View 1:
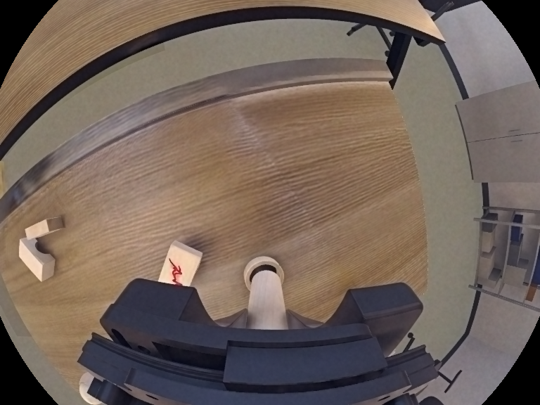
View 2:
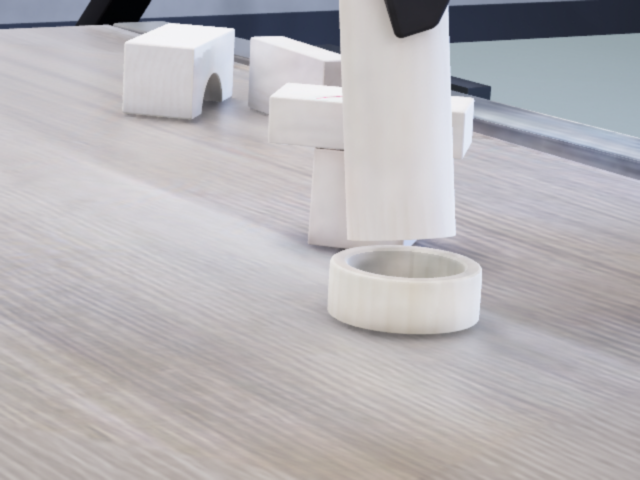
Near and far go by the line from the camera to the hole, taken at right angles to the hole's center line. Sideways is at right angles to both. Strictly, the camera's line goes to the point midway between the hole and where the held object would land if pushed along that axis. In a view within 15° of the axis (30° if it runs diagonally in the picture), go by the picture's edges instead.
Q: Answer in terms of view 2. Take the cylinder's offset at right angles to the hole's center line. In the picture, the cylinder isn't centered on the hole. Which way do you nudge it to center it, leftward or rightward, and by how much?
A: Rightward, 1.8 mm

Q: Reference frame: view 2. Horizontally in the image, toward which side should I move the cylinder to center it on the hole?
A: The right.

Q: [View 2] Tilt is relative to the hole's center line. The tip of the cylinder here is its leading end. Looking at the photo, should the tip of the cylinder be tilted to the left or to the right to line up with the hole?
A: To the left.

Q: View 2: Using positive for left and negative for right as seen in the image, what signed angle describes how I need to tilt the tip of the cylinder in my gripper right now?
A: 6°

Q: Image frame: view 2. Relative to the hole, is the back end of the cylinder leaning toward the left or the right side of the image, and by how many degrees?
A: Toward the left side, 6 degrees

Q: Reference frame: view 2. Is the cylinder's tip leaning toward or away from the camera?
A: It's leaning toward the camera.

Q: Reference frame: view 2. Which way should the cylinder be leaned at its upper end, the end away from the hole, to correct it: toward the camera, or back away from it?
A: Toward the camera
